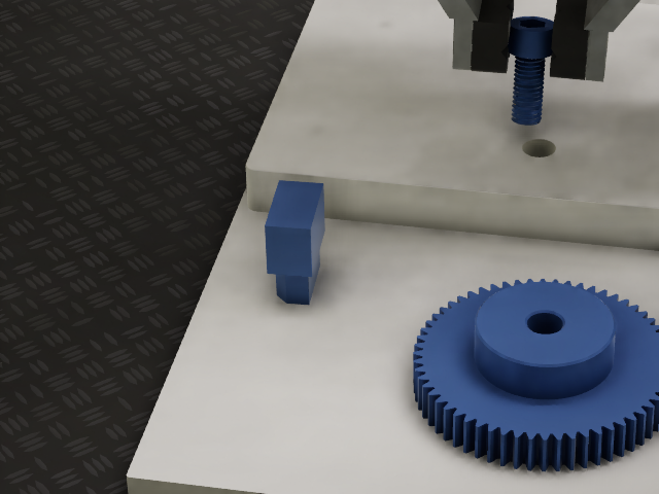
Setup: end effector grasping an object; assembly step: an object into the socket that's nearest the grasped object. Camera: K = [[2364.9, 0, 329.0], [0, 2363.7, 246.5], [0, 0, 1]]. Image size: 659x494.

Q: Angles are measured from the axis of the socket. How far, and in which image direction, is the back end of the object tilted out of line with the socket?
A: 2° to the right
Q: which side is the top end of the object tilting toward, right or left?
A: right
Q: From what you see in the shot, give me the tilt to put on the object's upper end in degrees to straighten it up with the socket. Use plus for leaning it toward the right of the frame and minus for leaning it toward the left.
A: -2°
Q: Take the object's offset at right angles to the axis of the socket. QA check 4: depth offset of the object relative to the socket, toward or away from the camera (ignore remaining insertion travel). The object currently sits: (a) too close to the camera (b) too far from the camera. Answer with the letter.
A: b
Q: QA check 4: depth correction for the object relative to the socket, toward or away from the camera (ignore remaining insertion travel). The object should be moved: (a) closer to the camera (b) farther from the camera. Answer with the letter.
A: a
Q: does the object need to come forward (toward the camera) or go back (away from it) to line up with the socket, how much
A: forward, 7.3 mm
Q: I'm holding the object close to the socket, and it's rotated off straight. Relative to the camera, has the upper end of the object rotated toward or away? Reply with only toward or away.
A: away
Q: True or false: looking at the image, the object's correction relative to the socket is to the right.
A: True
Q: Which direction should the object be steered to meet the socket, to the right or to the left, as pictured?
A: It should be steered to the right.
